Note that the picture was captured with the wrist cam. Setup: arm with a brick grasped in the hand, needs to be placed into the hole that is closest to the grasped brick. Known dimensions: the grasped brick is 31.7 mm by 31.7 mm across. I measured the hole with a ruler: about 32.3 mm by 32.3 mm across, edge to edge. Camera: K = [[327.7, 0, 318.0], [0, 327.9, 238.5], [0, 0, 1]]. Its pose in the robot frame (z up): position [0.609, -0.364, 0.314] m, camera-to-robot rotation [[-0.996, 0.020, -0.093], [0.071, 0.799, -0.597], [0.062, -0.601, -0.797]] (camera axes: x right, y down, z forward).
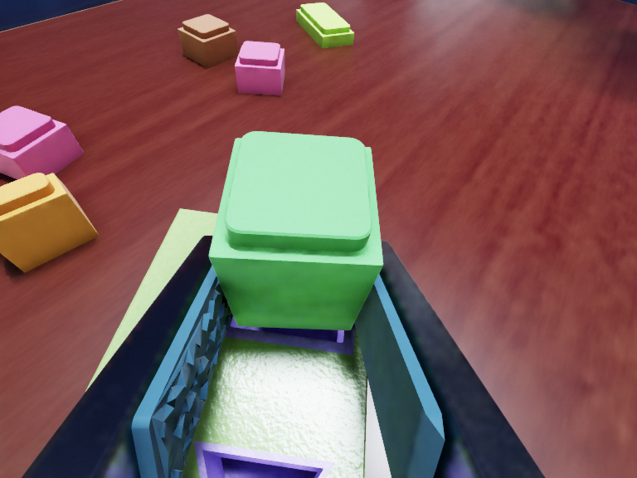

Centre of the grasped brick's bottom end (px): [297, 277]
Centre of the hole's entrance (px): [295, 284]
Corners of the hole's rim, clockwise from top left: [256, 236], [350, 249], [343, 343], [229, 326]
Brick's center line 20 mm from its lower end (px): [298, 241]
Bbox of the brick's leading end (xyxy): [236, 231, 351, 330]
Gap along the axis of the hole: 3.6 mm
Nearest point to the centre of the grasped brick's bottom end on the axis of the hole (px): [295, 278]
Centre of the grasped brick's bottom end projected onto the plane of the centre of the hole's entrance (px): [297, 283]
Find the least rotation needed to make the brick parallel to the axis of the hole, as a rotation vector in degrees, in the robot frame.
[4, 0, 0]
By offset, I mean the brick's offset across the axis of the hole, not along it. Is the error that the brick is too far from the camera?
Yes
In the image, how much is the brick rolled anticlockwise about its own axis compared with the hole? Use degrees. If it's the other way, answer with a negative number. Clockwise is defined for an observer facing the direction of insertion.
+6
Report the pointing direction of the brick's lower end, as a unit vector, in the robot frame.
[0.01, -0.07, -1.00]
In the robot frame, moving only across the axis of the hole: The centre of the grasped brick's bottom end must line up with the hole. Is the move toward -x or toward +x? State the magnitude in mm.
0.5 mm +x
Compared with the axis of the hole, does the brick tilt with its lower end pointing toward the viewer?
No
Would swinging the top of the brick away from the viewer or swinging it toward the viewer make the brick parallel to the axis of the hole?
Away
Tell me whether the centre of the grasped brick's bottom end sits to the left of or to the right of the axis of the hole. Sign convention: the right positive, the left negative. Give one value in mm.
+0.4
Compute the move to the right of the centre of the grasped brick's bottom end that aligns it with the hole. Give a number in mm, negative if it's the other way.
-0.4
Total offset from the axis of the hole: 0.7 mm
